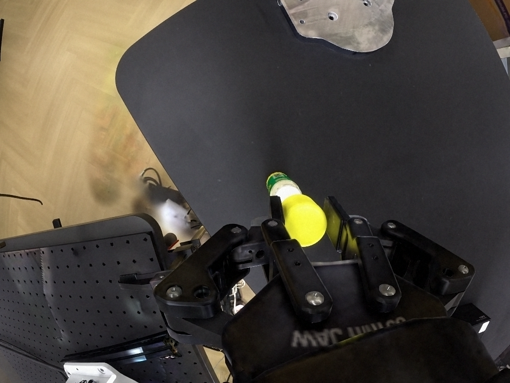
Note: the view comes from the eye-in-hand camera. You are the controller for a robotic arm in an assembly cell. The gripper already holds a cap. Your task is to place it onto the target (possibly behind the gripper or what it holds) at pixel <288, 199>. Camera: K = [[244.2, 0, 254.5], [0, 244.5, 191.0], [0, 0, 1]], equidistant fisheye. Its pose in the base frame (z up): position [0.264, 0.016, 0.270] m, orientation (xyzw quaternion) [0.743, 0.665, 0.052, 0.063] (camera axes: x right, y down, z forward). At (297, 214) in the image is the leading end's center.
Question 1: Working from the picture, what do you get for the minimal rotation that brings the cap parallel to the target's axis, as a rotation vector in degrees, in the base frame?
[0, -1, 0]

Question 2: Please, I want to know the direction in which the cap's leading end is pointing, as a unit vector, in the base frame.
[-0.01, 0.00, -1.00]

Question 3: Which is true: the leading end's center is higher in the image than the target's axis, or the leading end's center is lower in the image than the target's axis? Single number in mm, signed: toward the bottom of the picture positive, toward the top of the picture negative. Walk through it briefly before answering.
Leading end at (297, 214), target at (288, 199)
Gap along the axis ≈ 30.3 mm
Pushed straight on, it lands at (292, 205)
Its miss has a component of 5.7 px toward the bottom of the picture
Scale that way ≈ 1.11 px/mm
Offset = 5.7 / 1.11 = 5.1 mm
Answer: 5.1

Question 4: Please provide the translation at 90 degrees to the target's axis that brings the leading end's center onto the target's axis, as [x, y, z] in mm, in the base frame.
[-5.5, -2.7, 0.0]

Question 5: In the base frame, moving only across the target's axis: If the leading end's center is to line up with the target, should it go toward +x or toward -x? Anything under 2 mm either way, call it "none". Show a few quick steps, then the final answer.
Move to the right ≈ -3.3 mm, along [0.11, 0.99, 0.00]
Move toward the bottom of the picture ≈ -5.1 mm, along [0.99, -0.11, 0.00]
x: -3.3 × 0.11 + -5.1 × 0.99 = -5.4 mm
Answer: -x
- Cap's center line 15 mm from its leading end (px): (301, 219)
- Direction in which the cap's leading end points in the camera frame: [0.01, -0.17, 0.98]
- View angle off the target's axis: 14 degrees
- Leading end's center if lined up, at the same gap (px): (293, 207)
